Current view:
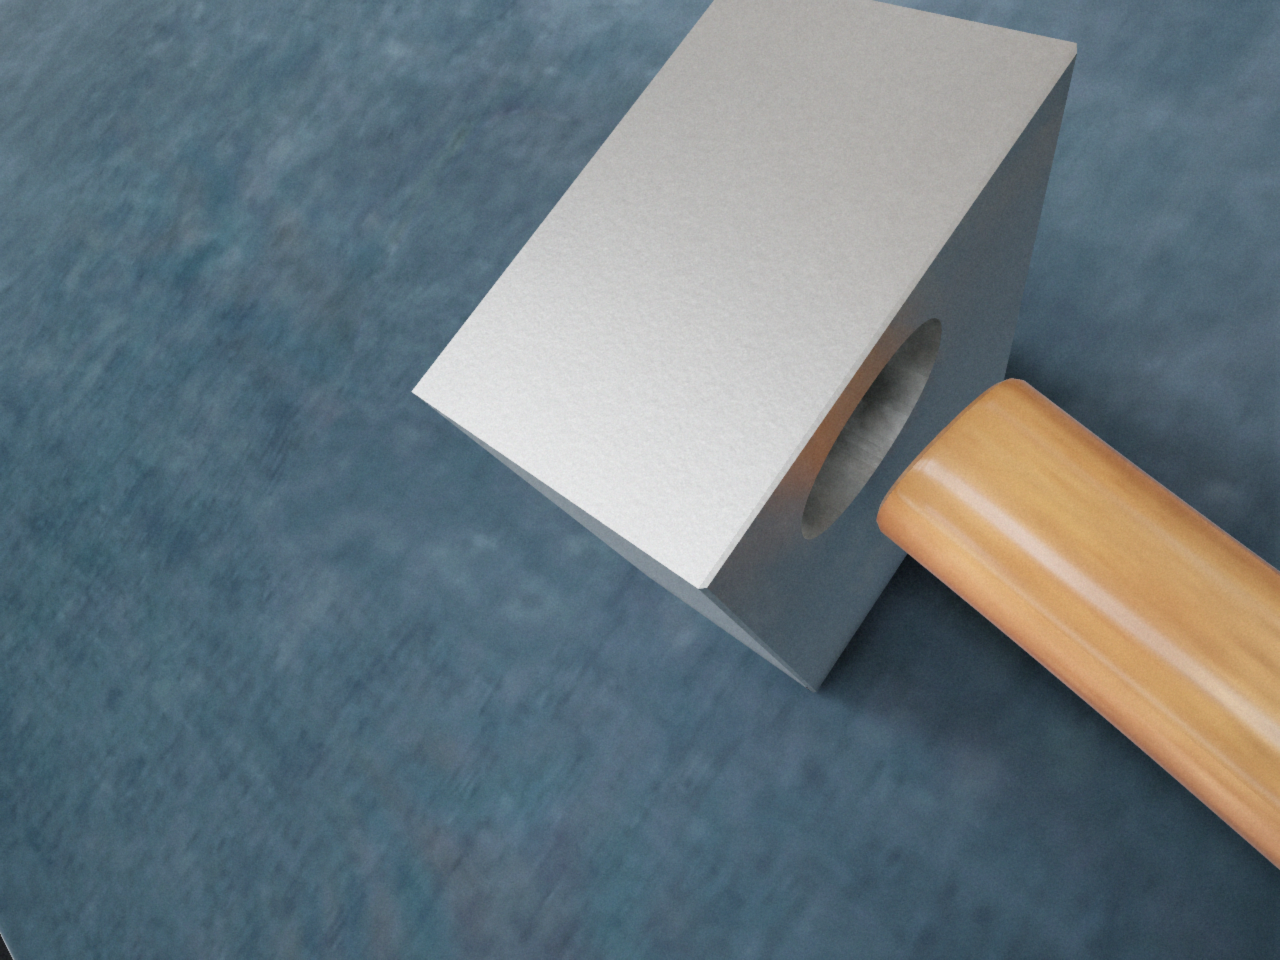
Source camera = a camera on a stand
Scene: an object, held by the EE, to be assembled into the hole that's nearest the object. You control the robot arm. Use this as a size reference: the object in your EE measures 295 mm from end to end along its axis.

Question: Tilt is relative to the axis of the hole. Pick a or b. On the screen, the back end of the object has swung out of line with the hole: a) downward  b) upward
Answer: a

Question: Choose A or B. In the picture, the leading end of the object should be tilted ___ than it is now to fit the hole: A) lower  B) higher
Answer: A

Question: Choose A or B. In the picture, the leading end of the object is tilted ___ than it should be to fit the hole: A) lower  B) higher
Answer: B

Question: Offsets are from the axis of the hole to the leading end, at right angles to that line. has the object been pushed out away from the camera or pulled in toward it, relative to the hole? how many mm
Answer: pushed out away from the camera, 10.9 mm

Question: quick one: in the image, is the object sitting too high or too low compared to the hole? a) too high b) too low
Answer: a
